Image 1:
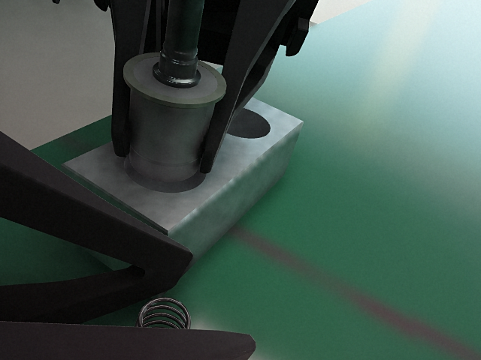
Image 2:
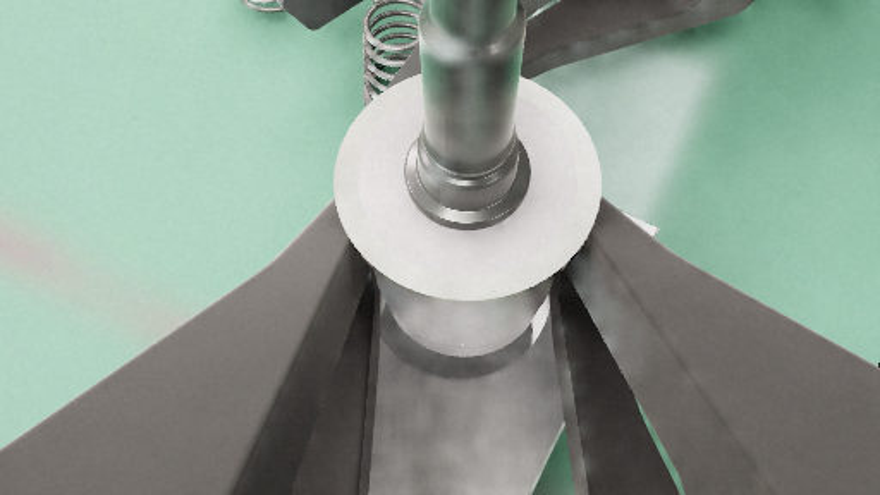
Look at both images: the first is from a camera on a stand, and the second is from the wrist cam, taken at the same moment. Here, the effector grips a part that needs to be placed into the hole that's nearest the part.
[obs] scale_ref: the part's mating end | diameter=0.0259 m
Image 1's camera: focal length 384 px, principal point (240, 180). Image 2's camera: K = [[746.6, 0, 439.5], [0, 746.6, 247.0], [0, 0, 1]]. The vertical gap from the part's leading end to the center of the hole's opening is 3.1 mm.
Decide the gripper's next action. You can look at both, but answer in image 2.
Swing the part's top 4° to the near side, pivoting on its lower end. Then guide it straight in.
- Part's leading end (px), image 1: (165, 159)
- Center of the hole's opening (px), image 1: (166, 166)
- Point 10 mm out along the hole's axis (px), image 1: (169, 143)
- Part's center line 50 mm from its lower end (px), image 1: (184, 17)
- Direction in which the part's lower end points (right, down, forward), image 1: [-0.23, 0.73, 0.64]
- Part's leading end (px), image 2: (463, 280)
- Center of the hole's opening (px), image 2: (458, 287)
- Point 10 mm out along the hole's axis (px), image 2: (459, 267)
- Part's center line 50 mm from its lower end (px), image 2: (470, 81)
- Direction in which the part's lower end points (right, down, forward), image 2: [0.02, 0.41, 0.91]
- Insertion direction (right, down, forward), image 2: [0.01, 0.34, 0.94]
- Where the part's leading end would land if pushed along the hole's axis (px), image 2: (463, 286)
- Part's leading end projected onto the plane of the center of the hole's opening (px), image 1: (164, 166)
